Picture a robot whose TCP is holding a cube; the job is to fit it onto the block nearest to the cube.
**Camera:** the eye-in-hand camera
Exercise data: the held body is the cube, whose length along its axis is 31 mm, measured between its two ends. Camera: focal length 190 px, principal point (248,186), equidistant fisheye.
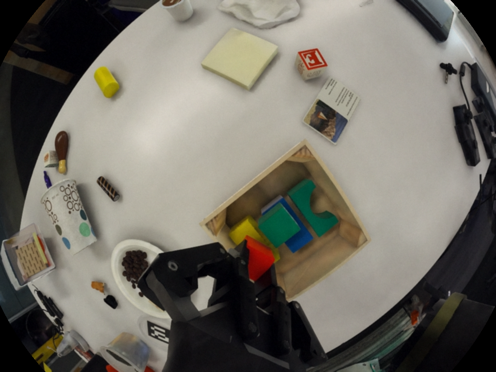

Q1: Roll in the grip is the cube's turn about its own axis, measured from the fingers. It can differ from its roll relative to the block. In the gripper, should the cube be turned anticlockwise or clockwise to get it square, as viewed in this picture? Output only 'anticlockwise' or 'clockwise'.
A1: clockwise
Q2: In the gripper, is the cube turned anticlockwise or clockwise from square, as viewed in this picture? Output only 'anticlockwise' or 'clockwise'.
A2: anticlockwise
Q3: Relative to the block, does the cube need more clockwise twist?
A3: Yes.
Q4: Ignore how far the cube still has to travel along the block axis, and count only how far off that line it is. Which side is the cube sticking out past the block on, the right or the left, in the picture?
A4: left
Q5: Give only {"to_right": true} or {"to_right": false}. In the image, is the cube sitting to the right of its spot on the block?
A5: {"to_right": false}
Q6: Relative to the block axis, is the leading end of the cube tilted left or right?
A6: Left
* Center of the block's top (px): (254,247)
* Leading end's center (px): (251,251)
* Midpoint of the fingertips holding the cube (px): (252,257)
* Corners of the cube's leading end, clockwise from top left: (246,234), (270,247), (256,268), (232,255)
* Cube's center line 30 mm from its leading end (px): (253,264)
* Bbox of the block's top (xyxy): [227, 219, 280, 272]
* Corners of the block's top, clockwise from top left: (227,235), (247,219), (280,258), (260,272)
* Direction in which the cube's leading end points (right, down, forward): [-0.05, -0.06, 1.00]
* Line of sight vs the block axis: 23°
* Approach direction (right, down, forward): [0.06, -0.08, 1.00]
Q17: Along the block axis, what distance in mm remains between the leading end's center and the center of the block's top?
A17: Hard to tell from this far: probably 1 to 24 mm. A closer look would settle it.
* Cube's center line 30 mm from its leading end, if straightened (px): (250,265)
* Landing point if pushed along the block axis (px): (252,245)
